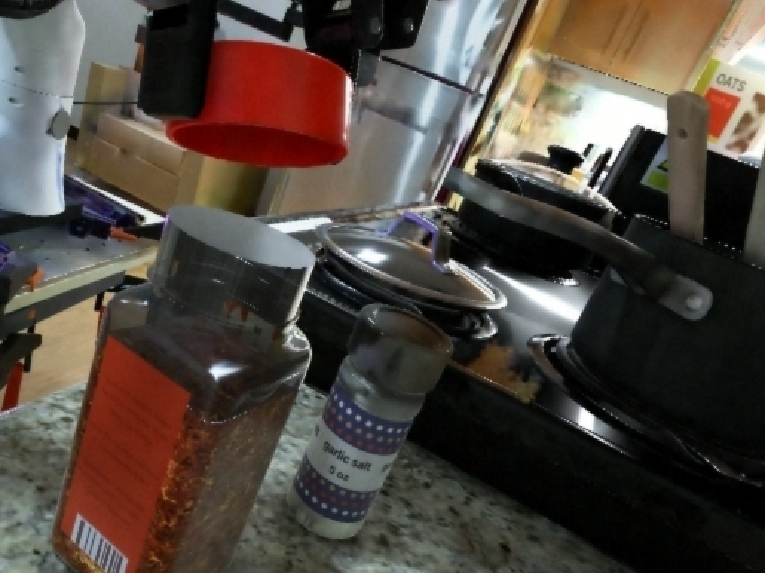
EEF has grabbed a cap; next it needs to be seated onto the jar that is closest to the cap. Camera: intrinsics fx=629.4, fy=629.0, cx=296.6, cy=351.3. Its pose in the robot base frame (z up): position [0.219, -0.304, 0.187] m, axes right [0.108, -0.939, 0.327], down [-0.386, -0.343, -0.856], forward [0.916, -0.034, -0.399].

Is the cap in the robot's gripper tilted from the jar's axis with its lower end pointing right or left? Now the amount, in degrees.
12° right
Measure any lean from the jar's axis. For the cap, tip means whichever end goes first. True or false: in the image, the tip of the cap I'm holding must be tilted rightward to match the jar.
False
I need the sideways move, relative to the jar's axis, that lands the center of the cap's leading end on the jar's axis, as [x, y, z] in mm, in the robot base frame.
[0.8, -3.7, 0.0]
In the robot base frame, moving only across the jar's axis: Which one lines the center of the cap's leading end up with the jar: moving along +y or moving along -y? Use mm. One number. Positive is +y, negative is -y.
-3.7
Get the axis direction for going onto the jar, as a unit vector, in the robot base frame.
[0.00, 0.00, -1.00]
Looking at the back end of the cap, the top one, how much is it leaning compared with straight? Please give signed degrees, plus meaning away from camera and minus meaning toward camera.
+19°
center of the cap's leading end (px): (257,149)
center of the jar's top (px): (243,234)
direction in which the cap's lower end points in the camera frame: [-0.10, 0.99, 0.10]
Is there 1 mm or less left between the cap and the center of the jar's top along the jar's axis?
no
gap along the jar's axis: 26.7 mm
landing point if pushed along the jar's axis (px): (232,230)
